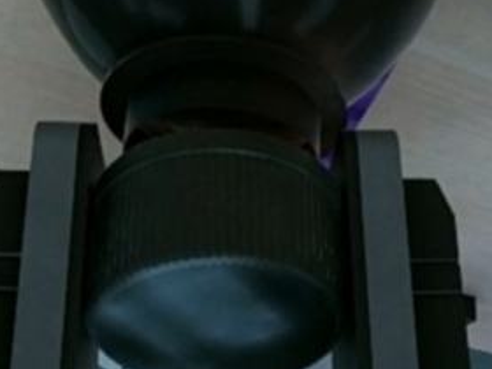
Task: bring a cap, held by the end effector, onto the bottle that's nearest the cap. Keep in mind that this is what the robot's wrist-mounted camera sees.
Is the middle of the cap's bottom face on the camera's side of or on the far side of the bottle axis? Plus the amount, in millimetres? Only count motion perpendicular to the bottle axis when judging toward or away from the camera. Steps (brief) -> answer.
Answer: Leading end at [219, 210], bottle at [224, 118]
Gap along the axis ≈ 13.5 mm
Pushed straight on, it lands at [225, 119]
Its miss has a component of 0.9 px away from the camera
Scale that way ≈ 4.26 px/mm
Offset = 0.9 / 4.26 = 0.2 mm
=> far side, 0.2 mm
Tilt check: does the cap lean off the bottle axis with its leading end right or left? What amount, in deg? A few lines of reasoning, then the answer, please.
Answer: Leading end at [219, 210]
10 mm back along its center line: [218, 277]
If it were straight, that would be at [213, 283]
The difference has a component of 4.5 px right
At about 8.44 px/mm, that's 4.5 / 8.44 = 0.5 mm
Its tail end leans asin(0.5 / 10) = 3° that way, so its leading end points left
=> left, 3 degrees
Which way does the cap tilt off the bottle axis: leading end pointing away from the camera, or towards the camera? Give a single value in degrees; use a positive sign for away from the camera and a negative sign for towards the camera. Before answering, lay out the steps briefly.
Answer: If it were straight, the cap would be seen about 62° from end-on
It's seen about 53° from end-on
Its tail end leans 62 - 53 = 9° towards the camera, so its leading end points away from the camera
=> +9
